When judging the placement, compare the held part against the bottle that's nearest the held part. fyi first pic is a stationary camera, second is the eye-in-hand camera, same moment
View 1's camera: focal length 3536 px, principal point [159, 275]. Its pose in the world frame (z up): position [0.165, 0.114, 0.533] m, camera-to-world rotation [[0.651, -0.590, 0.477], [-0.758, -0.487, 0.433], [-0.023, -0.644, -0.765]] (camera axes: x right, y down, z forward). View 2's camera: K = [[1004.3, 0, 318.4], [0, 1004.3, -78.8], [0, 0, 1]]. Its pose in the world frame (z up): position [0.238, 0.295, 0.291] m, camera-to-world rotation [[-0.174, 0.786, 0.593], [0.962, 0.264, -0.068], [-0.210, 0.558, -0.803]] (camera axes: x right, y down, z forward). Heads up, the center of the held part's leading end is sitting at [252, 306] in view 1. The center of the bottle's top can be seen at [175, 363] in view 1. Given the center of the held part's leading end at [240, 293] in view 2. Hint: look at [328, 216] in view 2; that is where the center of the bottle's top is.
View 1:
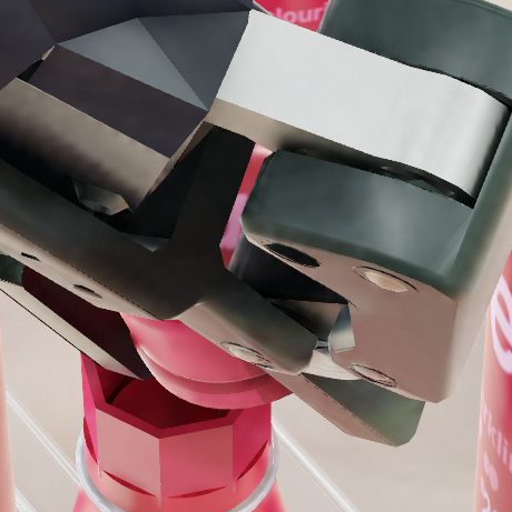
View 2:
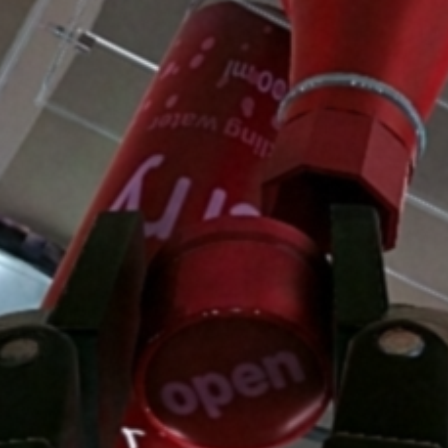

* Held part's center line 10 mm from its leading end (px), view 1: [226, 260]
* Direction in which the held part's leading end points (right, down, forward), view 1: [0.33, 0.55, 0.77]

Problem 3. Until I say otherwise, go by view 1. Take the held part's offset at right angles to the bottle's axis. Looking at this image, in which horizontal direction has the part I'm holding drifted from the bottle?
To the right.

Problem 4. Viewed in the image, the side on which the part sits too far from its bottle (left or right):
Right
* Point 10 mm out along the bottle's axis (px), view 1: [173, 312]

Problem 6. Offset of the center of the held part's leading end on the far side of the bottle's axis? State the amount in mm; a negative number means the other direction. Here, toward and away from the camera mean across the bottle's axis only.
-4.0

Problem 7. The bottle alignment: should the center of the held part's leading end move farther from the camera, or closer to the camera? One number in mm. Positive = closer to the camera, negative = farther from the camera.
-4.0
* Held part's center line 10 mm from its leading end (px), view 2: [237, 344]
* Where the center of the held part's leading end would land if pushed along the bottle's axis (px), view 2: [266, 211]
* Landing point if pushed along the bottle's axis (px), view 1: [252, 386]

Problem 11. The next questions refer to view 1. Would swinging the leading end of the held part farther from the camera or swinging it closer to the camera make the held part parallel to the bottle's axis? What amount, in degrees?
5 degrees closer

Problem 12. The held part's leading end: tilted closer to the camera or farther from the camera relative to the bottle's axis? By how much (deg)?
5 degrees farther
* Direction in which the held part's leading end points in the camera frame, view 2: [-0.02, -0.37, 0.93]
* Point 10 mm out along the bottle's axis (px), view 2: [315, 268]
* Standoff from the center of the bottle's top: 15.7 mm

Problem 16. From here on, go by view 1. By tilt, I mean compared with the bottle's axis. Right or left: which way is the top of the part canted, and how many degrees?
Left, 18 degrees

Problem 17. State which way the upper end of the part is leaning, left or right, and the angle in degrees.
Left, 18 degrees

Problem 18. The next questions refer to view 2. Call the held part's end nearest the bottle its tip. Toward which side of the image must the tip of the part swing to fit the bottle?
Right

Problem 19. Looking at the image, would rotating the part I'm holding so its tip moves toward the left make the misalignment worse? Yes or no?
Yes
